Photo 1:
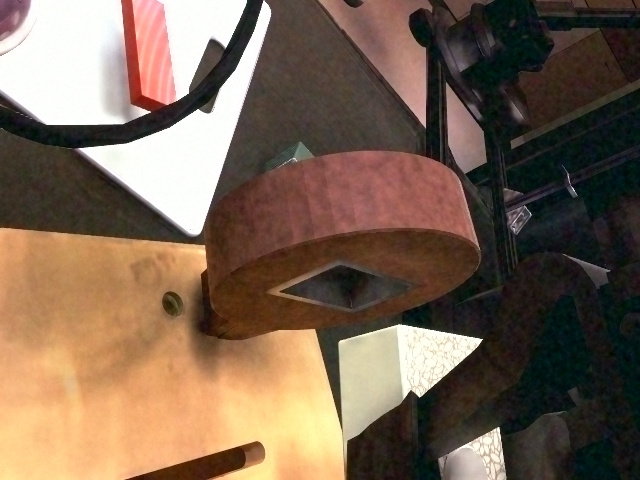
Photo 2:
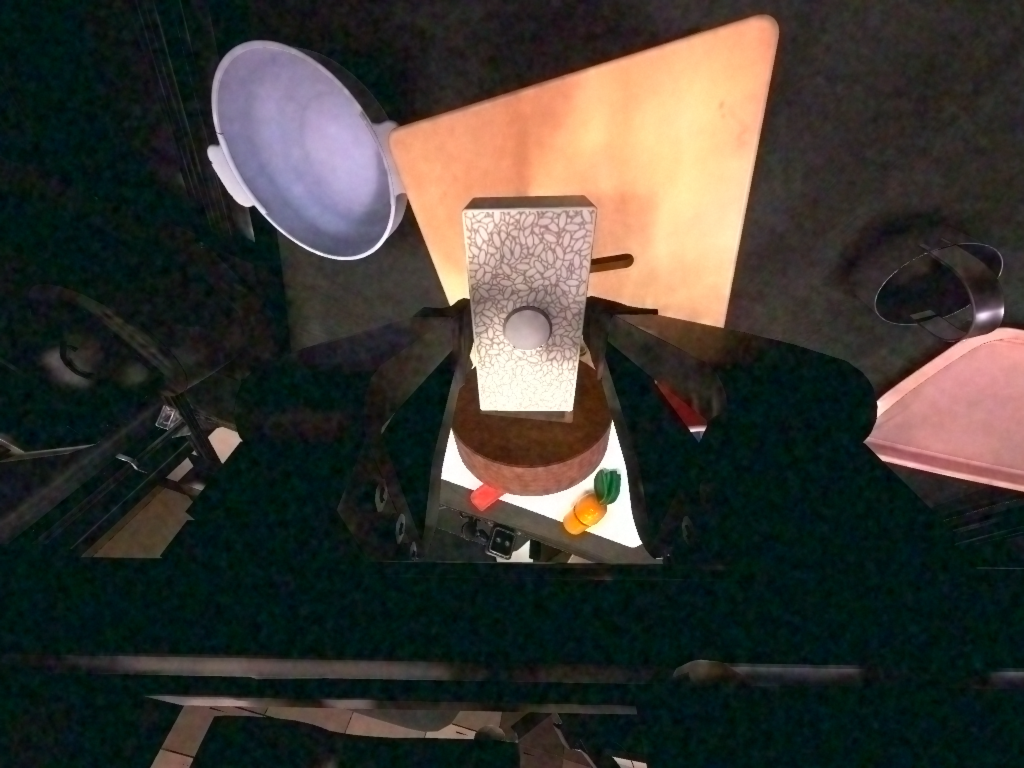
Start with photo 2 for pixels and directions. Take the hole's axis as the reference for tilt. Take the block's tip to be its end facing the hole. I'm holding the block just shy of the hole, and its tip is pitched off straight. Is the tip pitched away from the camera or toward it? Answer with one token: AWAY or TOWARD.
TOWARD
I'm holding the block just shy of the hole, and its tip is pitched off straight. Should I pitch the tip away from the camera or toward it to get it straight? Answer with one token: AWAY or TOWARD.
AWAY
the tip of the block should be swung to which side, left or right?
right
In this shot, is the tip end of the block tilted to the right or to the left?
It's tilted to the left.
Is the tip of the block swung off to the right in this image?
No.
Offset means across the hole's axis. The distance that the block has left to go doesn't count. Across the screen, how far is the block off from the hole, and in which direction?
1.3 mm to the left
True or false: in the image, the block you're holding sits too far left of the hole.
True
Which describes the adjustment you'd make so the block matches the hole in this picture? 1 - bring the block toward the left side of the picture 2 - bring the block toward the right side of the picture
2
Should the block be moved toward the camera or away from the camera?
away from the camera
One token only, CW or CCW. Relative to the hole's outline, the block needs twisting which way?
CW
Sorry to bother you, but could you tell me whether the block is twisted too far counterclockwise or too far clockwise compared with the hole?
Counterclockwise
